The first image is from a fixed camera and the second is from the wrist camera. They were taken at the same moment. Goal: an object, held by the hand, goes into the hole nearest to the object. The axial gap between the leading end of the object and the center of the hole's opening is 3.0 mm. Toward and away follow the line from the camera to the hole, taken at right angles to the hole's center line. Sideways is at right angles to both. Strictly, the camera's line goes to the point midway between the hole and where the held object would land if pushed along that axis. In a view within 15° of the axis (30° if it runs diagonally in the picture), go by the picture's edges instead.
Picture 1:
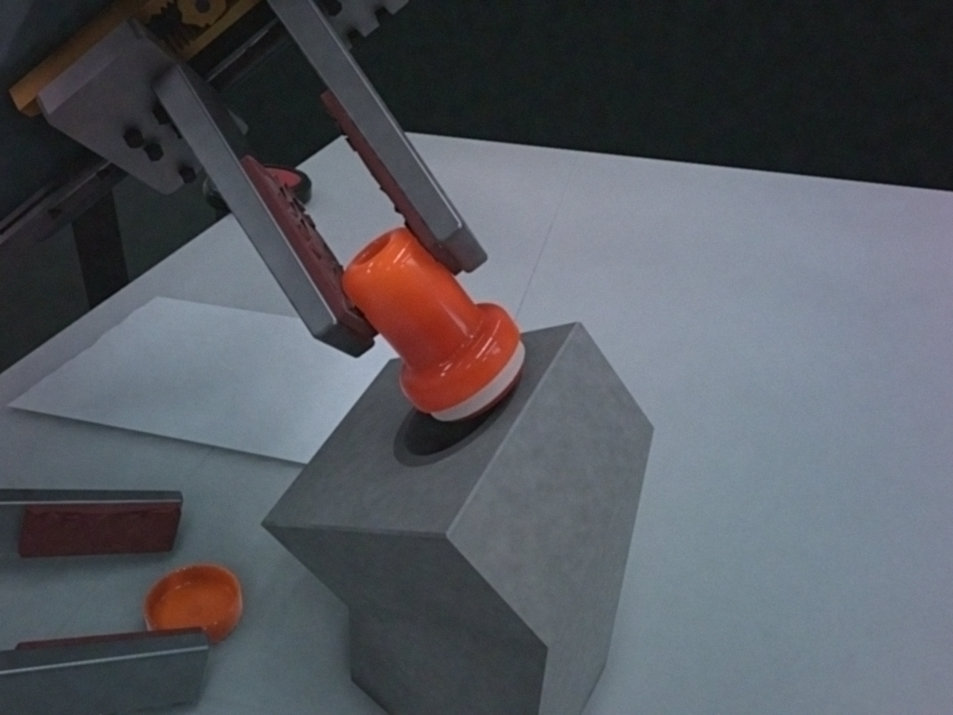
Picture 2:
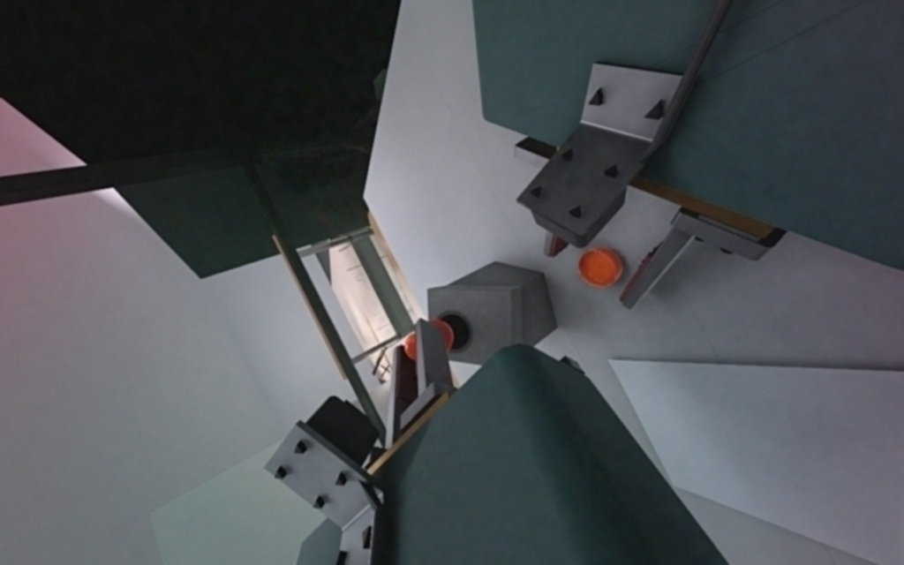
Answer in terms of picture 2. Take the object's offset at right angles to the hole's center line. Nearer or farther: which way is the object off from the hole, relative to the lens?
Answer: Farther
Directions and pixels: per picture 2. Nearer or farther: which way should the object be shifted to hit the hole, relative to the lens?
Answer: Nearer
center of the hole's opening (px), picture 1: (455, 407)
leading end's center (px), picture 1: (482, 385)
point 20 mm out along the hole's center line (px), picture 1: (398, 337)
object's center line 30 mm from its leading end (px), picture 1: (390, 272)
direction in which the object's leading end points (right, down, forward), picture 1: [0.57, 0.71, 0.41]
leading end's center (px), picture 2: (440, 335)
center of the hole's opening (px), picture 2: (452, 331)
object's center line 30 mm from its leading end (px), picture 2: (418, 346)
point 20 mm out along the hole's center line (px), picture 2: (439, 338)
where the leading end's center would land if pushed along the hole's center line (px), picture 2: (442, 334)
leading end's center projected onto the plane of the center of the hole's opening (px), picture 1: (490, 395)
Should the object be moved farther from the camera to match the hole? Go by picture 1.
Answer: Yes
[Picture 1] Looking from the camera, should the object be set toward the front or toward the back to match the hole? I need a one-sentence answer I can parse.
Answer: It should be set toward the back.
